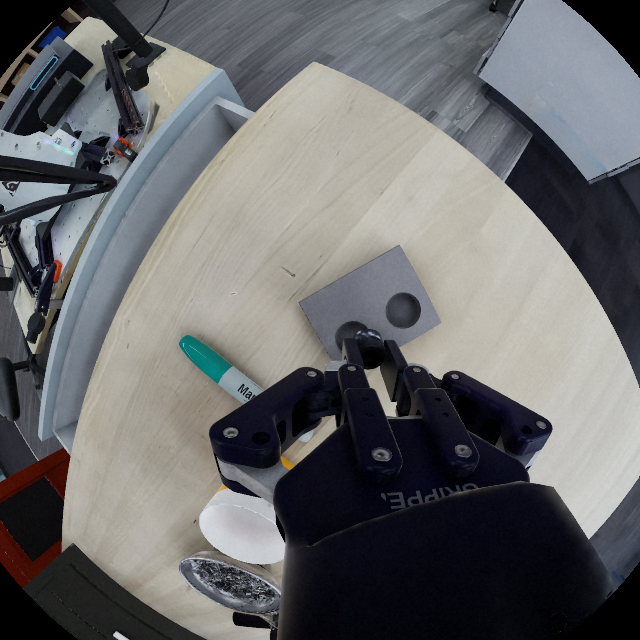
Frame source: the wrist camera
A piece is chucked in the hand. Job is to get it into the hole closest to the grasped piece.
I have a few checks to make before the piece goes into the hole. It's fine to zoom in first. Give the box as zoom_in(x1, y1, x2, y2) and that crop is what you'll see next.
zoom_in(300, 280, 420, 400)
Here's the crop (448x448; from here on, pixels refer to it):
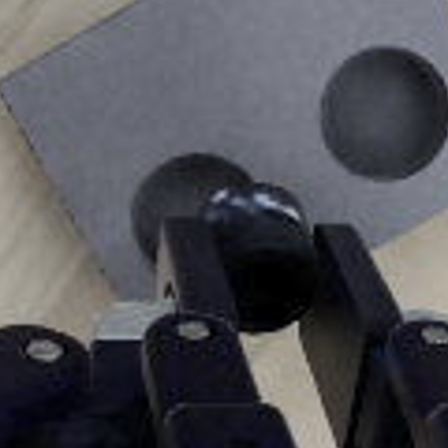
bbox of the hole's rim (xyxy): [129, 153, 265, 288]
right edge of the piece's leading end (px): (307, 229)
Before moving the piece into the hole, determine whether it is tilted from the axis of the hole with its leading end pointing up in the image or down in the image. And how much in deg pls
27.4° up
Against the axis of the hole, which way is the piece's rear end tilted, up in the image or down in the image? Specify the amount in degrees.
27.4° down
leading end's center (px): (249, 230)
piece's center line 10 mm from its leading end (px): (256, 266)
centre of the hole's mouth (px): (197, 221)
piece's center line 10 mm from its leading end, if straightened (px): (254, 240)
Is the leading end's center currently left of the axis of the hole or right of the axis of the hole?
right
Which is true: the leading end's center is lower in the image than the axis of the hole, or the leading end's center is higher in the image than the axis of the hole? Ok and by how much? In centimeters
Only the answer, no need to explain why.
0.10 cm higher
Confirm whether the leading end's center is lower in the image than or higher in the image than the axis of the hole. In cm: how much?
0.10 cm higher
